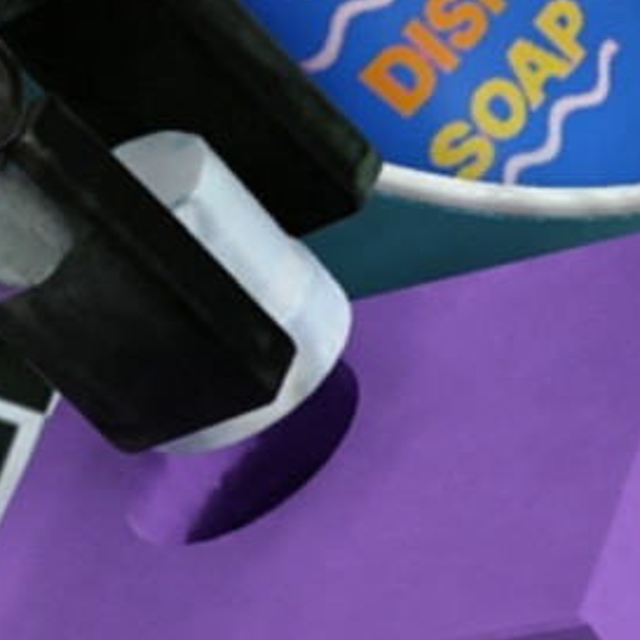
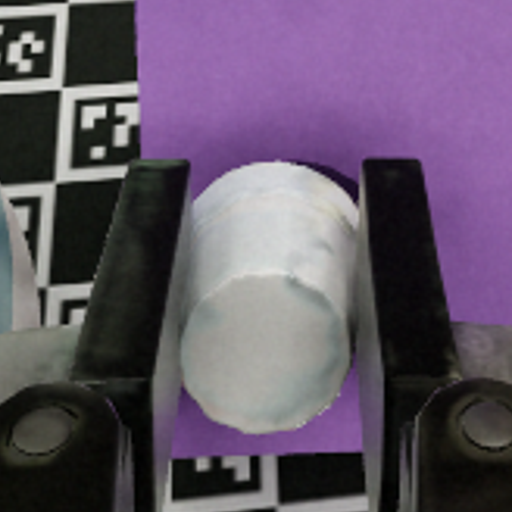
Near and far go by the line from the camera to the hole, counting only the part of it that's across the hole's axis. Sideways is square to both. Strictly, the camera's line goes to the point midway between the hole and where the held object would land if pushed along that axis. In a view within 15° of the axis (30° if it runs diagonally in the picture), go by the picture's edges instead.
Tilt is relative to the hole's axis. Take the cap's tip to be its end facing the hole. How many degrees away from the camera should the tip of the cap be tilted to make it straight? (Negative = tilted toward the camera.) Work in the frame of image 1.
-2.2°
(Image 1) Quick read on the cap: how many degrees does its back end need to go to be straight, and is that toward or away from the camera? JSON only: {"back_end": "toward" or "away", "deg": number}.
{"back_end": "away", "deg": 2.2}
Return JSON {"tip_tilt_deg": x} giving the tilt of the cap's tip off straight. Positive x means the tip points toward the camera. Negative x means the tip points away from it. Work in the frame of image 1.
{"tip_tilt_deg": -2.2}
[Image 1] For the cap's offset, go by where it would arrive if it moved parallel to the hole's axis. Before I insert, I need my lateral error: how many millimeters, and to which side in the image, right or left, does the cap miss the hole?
4.9 mm, right
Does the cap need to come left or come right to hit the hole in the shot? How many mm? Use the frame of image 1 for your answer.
Left, 4.9 mm
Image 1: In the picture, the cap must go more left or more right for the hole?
More left
